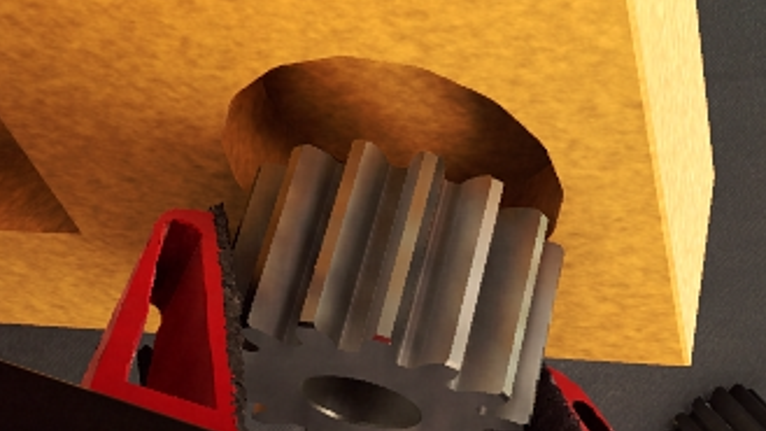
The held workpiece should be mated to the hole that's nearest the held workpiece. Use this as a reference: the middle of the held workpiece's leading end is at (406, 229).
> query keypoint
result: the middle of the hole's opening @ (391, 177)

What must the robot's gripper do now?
Tilt the held workpiece's back end 6 deg nearer to the camera, pivoting on its leading end. Move the held workpiece 4 mm to the left and 7 mm nearer to the camera. Then guide it straight in.
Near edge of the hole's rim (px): (419, 67)
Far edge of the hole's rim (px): (367, 265)
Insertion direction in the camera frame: [0.19, -0.81, 0.55]
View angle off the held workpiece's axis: 62 deg
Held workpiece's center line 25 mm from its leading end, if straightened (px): (362, 393)
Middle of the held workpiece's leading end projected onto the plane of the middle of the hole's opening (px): (410, 215)
